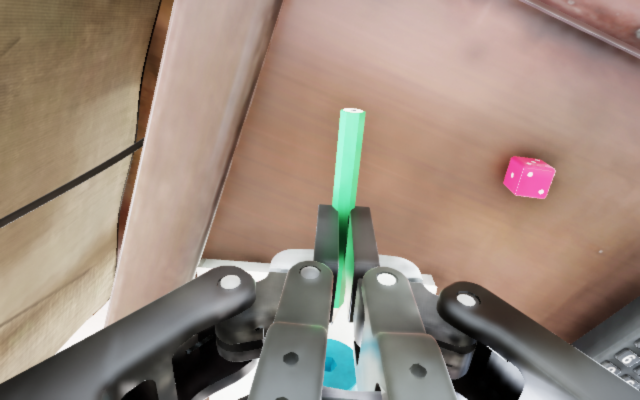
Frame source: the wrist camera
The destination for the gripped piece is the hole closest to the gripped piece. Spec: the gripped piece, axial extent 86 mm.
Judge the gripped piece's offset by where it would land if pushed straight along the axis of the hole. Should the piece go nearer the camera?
No
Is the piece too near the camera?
Yes
